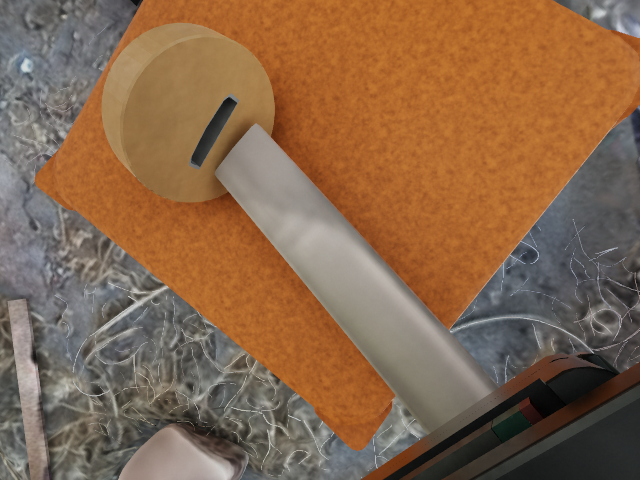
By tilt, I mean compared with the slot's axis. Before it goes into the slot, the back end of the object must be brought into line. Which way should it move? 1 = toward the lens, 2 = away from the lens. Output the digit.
1
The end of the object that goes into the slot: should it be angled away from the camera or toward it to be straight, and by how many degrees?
Away from the camera, 10°
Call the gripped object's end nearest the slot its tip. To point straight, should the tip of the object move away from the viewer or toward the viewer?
away
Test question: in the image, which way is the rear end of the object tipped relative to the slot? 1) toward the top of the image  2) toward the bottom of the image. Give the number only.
2
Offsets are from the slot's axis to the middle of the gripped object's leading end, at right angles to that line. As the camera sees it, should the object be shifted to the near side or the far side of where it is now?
the near side
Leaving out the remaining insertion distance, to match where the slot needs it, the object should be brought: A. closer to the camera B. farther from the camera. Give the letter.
A
